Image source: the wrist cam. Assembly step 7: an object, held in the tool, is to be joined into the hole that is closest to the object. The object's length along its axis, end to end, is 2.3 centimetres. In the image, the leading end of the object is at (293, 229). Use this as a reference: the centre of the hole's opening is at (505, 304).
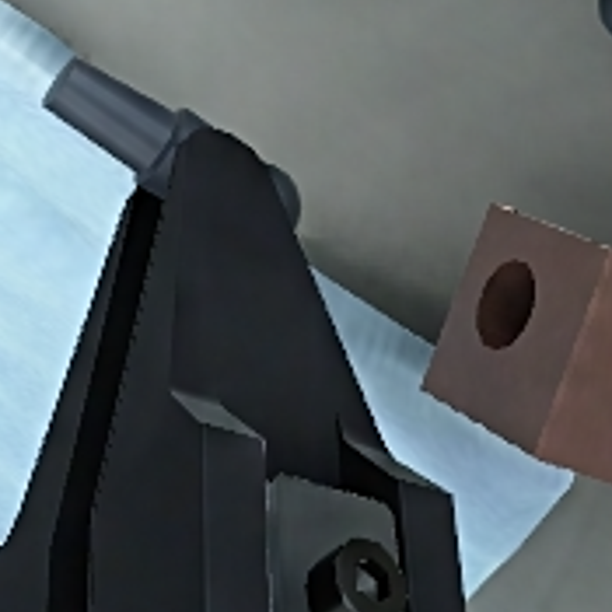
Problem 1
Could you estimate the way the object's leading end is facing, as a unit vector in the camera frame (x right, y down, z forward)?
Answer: [0.78, 0.56, 0.29]
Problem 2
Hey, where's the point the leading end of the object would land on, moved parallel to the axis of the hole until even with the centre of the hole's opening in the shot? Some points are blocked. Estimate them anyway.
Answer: (519, 312)
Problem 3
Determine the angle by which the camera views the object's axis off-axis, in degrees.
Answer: 71°
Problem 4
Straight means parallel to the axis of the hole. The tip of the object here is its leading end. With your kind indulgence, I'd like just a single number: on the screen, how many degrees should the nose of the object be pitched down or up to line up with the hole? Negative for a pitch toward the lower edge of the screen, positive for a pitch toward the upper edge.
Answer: +11°
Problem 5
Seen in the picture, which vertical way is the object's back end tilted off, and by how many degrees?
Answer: Up, 11°
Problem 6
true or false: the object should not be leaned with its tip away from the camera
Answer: false
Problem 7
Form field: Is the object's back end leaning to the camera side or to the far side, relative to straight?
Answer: The back end leans 10° to the far side.
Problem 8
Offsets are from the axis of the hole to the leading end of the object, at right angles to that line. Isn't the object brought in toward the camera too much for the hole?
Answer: Yes
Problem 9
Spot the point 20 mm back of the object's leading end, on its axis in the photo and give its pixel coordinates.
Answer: (90, 102)
